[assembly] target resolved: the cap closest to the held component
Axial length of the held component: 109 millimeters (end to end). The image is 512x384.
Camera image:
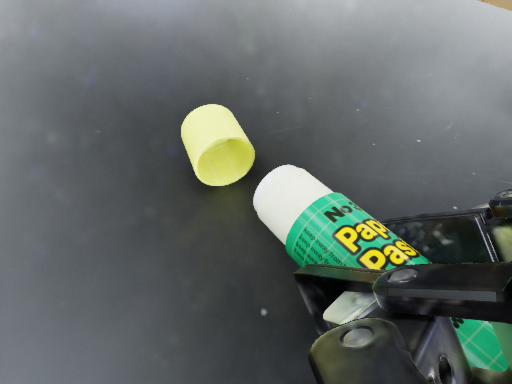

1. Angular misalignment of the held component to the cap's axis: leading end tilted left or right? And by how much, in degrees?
left, 14°

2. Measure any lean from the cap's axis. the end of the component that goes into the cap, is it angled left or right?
left

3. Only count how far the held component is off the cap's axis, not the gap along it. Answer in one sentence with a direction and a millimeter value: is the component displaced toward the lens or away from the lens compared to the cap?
It is displaced 2 mm toward the lens.

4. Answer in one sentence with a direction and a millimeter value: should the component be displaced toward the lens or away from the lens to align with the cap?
It should be displaced 2 mm away from the lens.

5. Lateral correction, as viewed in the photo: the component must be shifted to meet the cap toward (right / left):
Left

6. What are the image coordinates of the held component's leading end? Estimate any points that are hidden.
(276, 189)

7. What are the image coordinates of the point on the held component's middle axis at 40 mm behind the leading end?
(347, 253)

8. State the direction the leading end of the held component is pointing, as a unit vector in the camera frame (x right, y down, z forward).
[-0.56, -0.55, 0.62]

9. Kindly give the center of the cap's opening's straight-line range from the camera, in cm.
16.1 cm

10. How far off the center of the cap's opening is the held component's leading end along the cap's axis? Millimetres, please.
31 mm

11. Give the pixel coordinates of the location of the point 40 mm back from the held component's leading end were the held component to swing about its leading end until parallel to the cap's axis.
(324, 269)

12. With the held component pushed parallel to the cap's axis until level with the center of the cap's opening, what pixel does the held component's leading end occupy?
(250, 145)

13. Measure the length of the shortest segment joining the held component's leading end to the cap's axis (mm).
14 mm

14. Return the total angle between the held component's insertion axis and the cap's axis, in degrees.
14°
